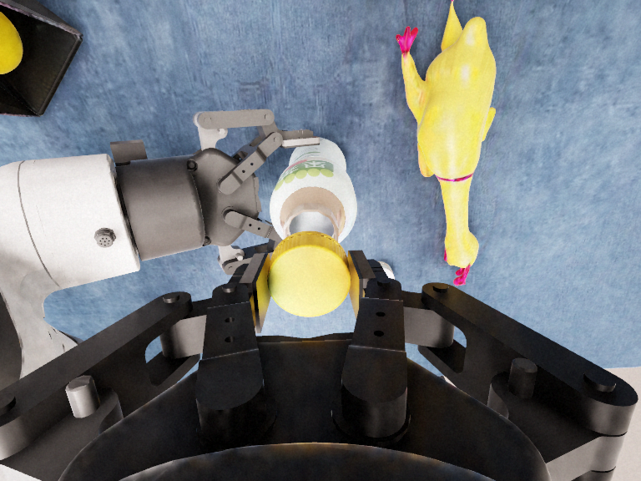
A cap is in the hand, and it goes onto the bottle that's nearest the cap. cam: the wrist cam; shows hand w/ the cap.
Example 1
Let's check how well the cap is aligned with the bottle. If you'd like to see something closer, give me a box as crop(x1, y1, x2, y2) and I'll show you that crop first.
crop(230, 180, 380, 330)
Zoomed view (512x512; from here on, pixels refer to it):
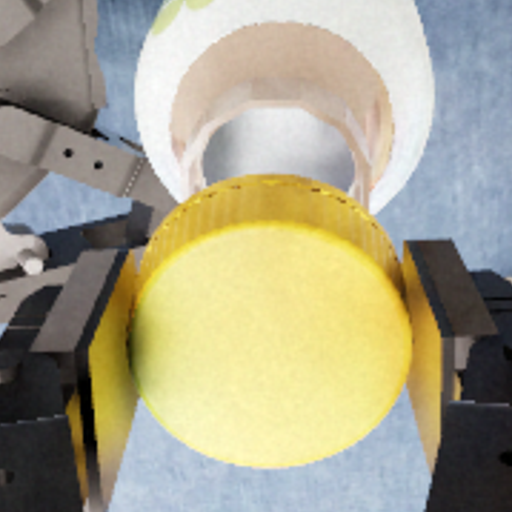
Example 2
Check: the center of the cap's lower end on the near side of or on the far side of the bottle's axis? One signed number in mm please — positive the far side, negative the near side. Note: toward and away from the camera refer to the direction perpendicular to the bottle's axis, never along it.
3
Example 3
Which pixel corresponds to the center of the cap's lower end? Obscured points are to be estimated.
(271, 294)
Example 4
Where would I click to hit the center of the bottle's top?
(276, 190)
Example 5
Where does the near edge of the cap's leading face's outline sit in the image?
(276, 171)
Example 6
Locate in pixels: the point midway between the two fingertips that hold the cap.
(270, 323)
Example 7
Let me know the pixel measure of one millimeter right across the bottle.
5.8
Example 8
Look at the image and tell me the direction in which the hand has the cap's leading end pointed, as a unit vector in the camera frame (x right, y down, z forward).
[-0.02, -0.40, 0.91]
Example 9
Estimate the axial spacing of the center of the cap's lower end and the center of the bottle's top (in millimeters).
32
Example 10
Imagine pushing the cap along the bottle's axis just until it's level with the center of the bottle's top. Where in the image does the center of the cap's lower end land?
(275, 206)
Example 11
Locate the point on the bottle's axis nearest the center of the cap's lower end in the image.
(272, 275)
